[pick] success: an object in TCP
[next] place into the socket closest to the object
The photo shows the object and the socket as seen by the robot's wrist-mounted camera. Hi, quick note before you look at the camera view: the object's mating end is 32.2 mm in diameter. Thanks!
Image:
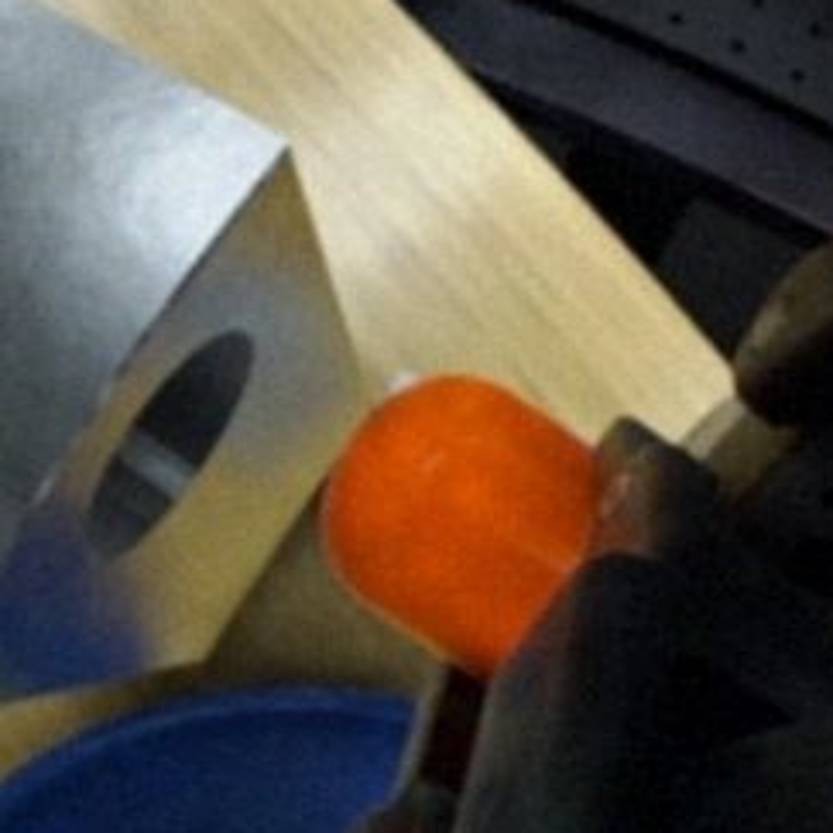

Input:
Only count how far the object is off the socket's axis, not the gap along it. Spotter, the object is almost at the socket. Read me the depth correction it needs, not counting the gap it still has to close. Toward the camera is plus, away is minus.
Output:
-3.0 mm
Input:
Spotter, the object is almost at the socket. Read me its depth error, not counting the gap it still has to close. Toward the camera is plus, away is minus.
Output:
+3.0 mm
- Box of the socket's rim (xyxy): [83, 330, 253, 563]
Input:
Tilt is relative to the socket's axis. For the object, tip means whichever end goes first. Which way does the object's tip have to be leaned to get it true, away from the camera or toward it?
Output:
Away
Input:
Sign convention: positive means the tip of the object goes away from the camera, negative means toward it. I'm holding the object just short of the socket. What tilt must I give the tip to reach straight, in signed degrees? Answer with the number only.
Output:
2
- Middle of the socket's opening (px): [171, 448]
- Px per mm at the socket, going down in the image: 7.7
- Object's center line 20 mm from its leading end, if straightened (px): [483, 528]
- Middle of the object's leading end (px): [351, 439]
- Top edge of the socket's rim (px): [249, 334]
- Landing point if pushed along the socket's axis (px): [225, 355]
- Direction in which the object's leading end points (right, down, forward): [-0.83, -0.56, -0.10]
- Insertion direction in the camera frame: [-0.83, -0.55, -0.07]
